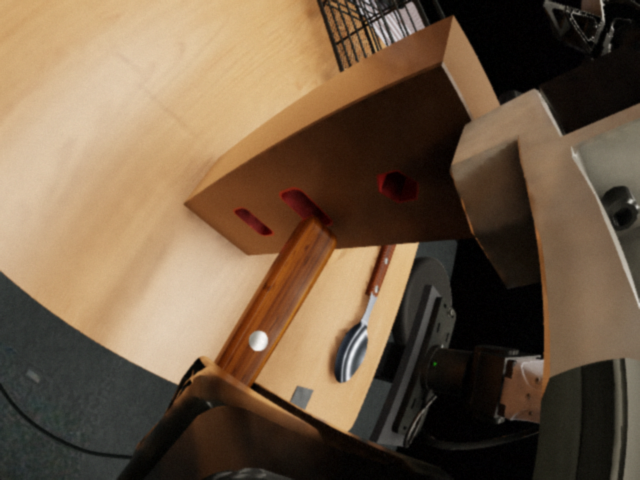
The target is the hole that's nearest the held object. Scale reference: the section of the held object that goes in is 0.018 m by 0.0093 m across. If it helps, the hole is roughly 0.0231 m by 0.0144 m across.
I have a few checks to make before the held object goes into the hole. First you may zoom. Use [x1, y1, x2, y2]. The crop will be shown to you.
[220, 100, 460, 340]
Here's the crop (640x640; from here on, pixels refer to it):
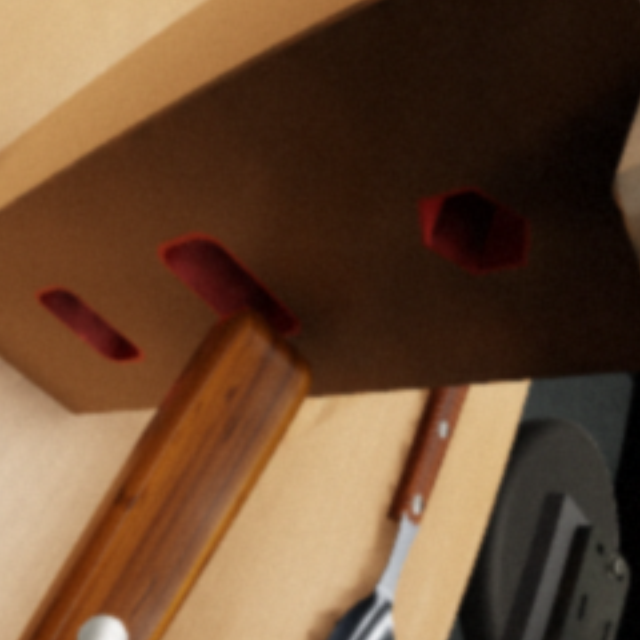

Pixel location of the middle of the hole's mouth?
[229, 290]

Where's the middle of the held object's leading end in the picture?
[274, 336]

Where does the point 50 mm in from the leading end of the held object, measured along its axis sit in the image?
[111, 605]

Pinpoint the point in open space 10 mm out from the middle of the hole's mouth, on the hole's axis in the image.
[202, 339]

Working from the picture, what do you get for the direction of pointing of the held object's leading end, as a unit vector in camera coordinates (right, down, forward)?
[0.45, -0.75, 0.49]

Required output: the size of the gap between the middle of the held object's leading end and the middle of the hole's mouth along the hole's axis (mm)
3 mm

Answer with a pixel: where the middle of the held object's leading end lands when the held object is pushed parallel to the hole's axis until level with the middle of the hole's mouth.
[280, 324]

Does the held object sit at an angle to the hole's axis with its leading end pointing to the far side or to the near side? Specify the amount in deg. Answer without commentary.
far side, 4°

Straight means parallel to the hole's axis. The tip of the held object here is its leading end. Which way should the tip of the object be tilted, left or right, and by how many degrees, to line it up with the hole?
Left, 4 degrees

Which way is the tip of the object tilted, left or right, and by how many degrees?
Right, 4 degrees

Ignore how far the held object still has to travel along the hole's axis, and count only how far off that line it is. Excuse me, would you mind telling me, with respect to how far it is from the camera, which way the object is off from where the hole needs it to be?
Too far from the camera

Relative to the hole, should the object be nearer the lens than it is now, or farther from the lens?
Nearer

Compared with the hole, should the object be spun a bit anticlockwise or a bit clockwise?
clockwise

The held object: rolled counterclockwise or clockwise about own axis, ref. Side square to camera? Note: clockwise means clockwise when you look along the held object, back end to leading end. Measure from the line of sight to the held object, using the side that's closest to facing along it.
clockwise
